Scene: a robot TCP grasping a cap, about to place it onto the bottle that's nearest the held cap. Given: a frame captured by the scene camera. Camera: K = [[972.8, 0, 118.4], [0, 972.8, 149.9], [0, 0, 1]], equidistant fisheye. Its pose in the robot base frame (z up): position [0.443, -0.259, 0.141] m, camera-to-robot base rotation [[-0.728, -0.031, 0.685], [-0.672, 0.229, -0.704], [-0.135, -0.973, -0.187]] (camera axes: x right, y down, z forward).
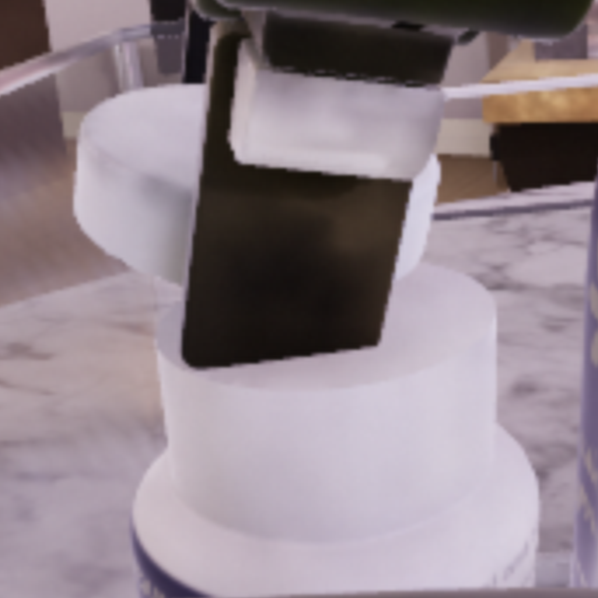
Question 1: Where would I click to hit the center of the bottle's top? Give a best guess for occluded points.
(325, 314)
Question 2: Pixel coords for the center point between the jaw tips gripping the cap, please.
(252, 271)
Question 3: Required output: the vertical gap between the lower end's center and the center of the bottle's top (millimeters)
8.4 mm
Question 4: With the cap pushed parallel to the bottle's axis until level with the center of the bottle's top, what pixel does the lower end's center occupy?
(256, 276)
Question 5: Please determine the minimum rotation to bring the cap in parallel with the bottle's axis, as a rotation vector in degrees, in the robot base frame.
[-1, 15, 0]
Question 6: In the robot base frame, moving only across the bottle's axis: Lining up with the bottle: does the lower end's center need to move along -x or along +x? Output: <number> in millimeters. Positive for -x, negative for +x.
+15.9
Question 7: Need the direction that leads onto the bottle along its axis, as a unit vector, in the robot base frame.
[0.00, 0.00, -1.00]
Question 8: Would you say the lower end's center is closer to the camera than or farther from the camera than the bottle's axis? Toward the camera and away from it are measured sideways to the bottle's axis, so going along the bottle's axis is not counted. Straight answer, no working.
farther
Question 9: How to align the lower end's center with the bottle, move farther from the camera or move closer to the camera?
closer
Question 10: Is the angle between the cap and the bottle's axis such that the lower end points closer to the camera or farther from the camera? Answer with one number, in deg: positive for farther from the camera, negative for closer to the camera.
+8
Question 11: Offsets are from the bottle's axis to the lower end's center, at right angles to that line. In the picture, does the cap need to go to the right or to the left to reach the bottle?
It needs to go to the right.
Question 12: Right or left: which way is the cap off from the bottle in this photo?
It's off to the left.
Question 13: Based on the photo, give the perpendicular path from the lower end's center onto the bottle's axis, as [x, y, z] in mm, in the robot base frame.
[-15.9, 8.5, 0.0]
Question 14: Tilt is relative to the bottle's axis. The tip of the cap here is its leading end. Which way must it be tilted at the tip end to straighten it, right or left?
right
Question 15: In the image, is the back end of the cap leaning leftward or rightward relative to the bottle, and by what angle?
Rightward, 13°
